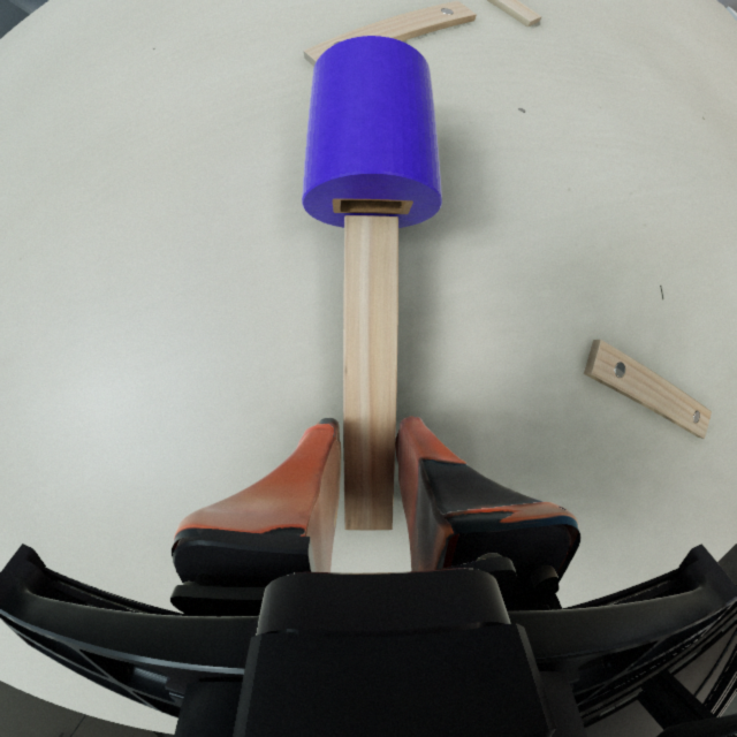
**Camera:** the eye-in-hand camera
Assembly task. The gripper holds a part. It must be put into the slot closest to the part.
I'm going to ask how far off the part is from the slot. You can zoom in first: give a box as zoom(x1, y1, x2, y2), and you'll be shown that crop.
zoom(230, 140, 520, 430)
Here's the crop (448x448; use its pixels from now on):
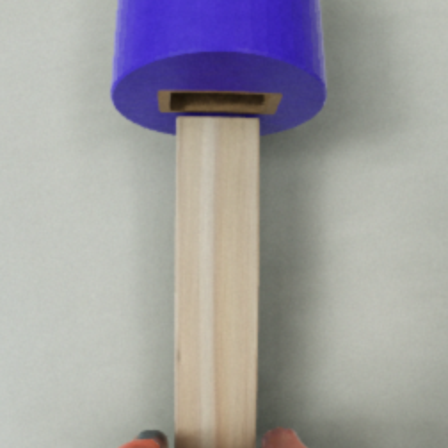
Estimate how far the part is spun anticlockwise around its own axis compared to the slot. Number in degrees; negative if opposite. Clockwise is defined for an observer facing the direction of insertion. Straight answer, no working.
3
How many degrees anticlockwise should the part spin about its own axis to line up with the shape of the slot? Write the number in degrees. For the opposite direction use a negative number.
-3
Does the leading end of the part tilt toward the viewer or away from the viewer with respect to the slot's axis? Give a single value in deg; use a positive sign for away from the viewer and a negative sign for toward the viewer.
-6
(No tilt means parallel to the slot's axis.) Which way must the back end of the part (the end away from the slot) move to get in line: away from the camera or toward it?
Toward it
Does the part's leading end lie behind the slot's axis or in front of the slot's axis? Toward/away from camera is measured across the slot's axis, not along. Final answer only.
Behind
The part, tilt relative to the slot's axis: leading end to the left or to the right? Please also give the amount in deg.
0°
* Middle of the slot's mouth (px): (218, 102)
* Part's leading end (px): (217, 120)
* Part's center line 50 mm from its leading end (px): (215, 357)
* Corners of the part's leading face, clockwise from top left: (176, 115), (259, 116), (257, 125), (178, 124)
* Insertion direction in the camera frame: [0.00, -1.00, -0.02]
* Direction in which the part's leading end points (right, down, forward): [0.01, -0.99, -0.12]
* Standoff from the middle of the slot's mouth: 0.5 mm
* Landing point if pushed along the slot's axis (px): (217, 117)
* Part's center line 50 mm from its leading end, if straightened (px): (217, 359)
